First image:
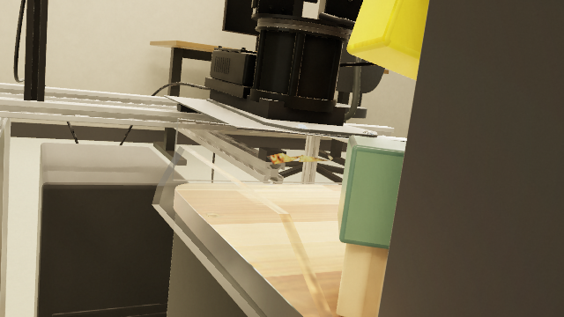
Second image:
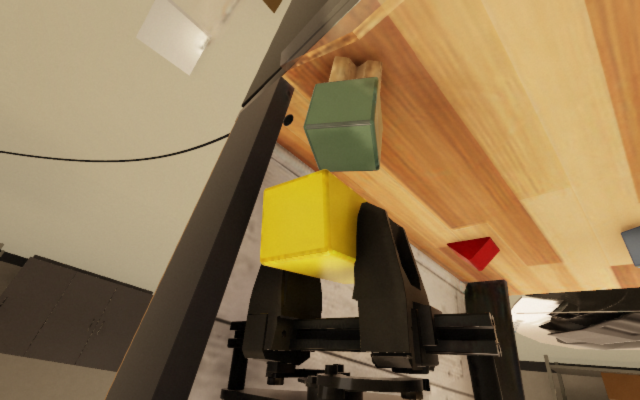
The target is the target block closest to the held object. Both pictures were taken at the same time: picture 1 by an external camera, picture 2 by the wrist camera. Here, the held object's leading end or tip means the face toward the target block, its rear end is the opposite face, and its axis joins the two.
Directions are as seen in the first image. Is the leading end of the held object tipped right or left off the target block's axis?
left
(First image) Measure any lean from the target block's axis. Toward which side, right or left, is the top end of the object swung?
right
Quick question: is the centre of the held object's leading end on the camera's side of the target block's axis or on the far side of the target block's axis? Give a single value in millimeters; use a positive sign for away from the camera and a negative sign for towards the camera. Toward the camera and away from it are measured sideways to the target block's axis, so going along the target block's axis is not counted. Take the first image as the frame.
0
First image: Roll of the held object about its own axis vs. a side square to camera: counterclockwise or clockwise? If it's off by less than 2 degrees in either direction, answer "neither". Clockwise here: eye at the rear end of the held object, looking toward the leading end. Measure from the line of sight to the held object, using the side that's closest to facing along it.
counterclockwise
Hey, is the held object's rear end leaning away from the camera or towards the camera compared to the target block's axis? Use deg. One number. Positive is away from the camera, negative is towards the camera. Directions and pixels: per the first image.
10
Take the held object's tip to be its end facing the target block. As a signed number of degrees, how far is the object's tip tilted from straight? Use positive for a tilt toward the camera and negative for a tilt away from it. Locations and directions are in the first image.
+10°
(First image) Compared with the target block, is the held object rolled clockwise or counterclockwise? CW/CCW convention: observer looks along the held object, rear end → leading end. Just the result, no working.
counterclockwise
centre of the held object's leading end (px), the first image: [450, 84]
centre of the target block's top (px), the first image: [397, 145]
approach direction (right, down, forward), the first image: [-0.12, 0.98, 0.17]
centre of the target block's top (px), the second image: [342, 150]
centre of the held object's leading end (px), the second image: [335, 205]
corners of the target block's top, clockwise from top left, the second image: [301, 126], [374, 122], [379, 172], [318, 173]
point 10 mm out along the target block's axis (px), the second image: [339, 168]
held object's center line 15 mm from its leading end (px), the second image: [337, 239]
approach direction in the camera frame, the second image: [0.17, -0.83, 0.54]
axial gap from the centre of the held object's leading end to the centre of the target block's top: 20 mm
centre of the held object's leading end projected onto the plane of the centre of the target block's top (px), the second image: [341, 169]
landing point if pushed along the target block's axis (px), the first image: [438, 151]
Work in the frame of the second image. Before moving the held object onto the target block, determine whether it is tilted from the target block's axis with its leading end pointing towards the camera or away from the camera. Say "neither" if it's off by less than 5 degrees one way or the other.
towards
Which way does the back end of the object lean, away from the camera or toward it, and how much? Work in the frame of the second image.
Away from the camera, 9 degrees.
